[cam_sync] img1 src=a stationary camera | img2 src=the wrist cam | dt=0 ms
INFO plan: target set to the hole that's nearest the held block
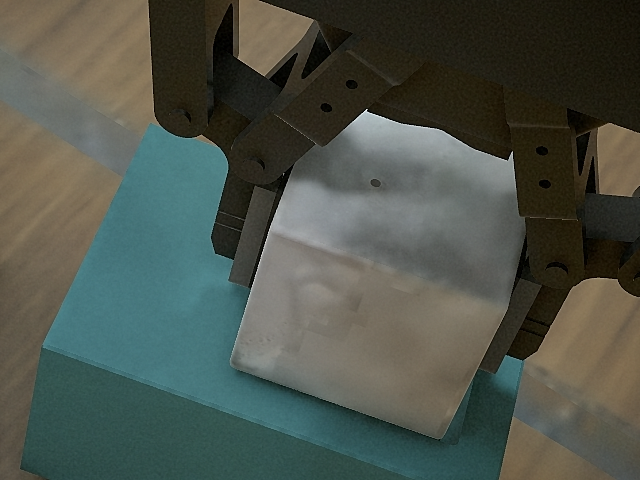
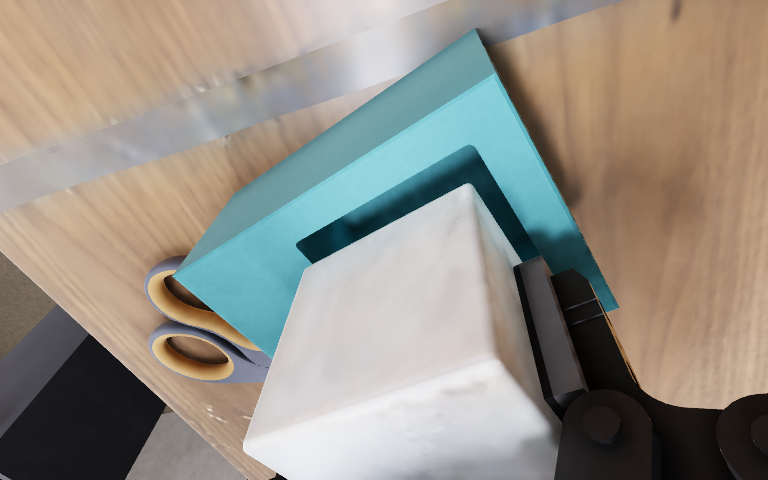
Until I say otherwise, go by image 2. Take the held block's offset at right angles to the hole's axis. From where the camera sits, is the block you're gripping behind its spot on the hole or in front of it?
Behind
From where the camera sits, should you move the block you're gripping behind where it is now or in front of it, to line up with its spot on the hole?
In front
